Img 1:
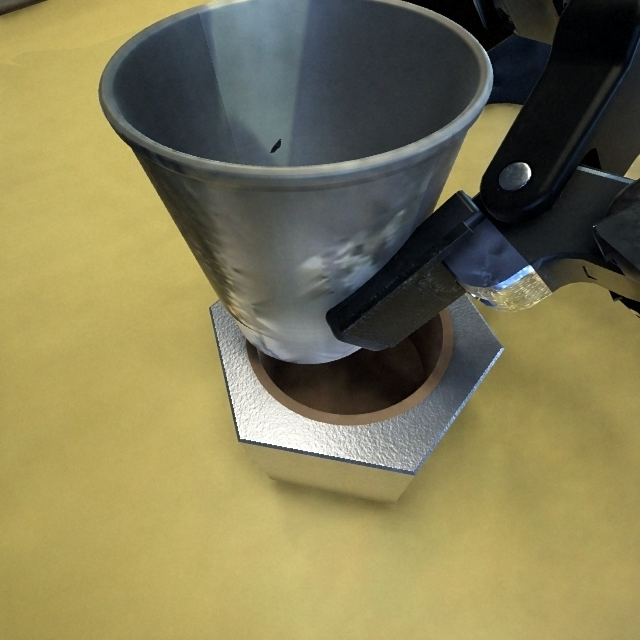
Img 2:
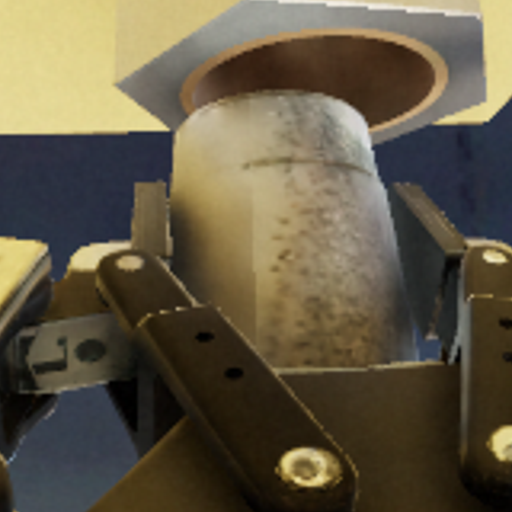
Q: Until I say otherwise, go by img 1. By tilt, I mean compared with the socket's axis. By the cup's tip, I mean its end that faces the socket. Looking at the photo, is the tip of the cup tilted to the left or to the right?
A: To the left.
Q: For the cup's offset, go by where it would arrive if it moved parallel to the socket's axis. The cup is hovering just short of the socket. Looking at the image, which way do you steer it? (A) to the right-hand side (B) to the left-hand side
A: A
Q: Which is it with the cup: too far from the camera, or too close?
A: Too far from the camera, 6.6 mm.
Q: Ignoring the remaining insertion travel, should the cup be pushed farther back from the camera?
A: No.
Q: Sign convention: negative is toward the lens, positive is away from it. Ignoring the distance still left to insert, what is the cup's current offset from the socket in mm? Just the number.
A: 6.6
